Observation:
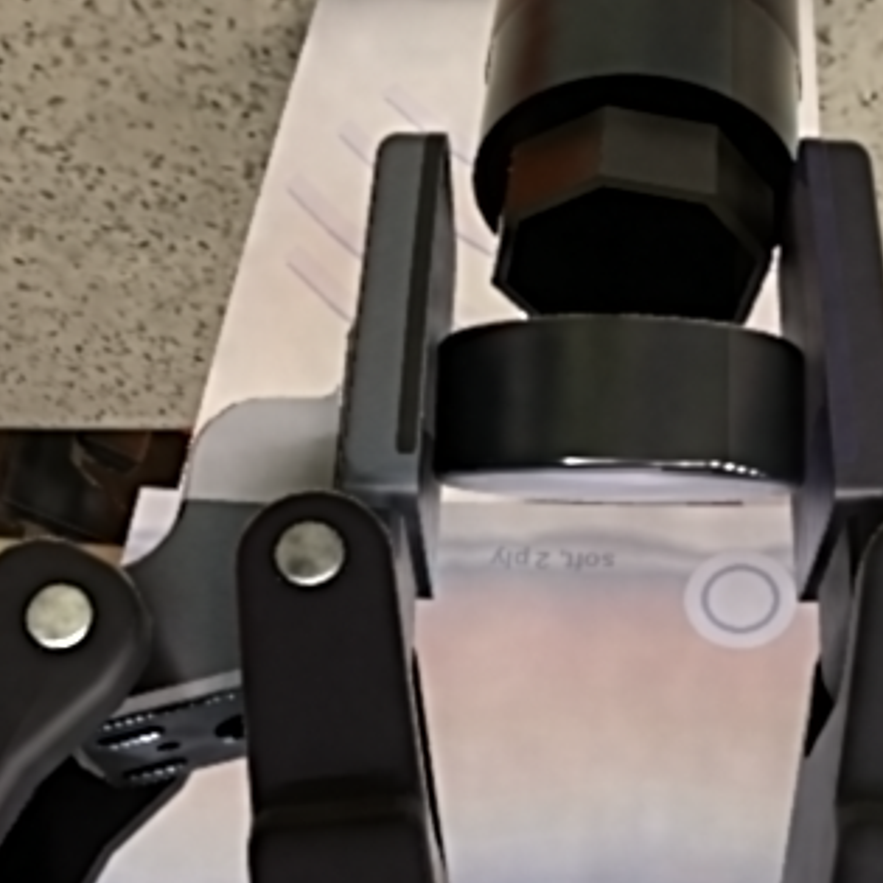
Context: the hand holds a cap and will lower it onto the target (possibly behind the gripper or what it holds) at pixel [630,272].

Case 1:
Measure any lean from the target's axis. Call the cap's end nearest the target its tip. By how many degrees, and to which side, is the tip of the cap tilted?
3° to the left
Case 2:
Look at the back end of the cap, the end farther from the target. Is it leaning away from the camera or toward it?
Away
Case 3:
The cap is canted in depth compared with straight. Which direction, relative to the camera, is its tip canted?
Toward the camera
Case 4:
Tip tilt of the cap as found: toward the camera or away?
As found, the tip is tilted 26° toward the camera.
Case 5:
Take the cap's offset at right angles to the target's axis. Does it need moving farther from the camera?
Yes.
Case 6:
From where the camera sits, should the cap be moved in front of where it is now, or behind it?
behind
